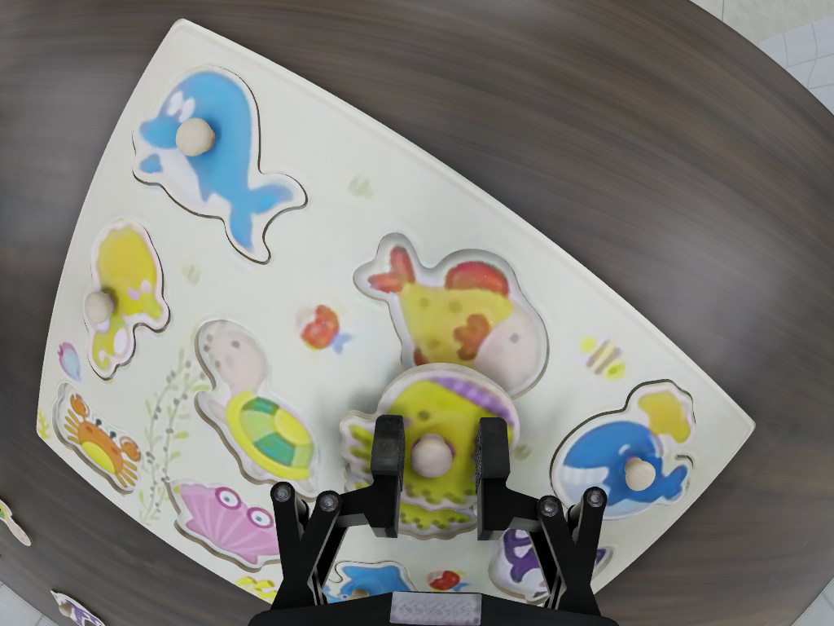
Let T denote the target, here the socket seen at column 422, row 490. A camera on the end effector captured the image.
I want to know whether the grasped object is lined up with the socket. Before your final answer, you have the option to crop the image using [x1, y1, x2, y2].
[210, 100, 710, 600]
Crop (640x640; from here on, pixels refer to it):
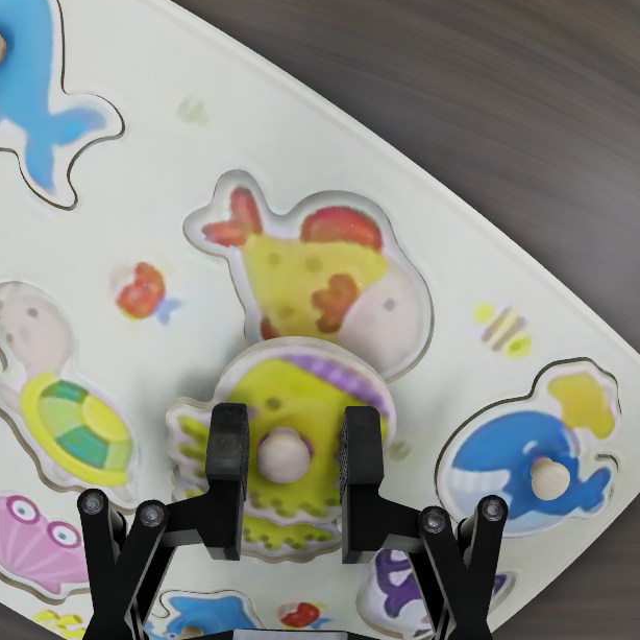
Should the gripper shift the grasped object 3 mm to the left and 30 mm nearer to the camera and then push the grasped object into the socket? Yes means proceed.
No. That move goes the wrong way. Swing the grasped object's rear end 3.3 deg nearer to the camera, pivoting on its leading end. Shift the grasped object 3 mm to the left and 30 mm further from the camera. Then push it straight in.
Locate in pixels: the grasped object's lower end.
(282, 441)
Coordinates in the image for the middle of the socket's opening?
(271, 500)
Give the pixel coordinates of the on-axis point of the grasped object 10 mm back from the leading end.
(282, 465)
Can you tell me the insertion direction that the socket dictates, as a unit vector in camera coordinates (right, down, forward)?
[0.02, -0.25, 0.97]
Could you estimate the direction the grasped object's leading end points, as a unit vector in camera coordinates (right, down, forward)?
[0.05, -0.30, 0.95]
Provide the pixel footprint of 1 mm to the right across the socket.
3.3
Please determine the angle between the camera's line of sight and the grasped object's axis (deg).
35.8 deg
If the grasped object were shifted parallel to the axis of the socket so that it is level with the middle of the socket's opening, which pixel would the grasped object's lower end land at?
(282, 417)
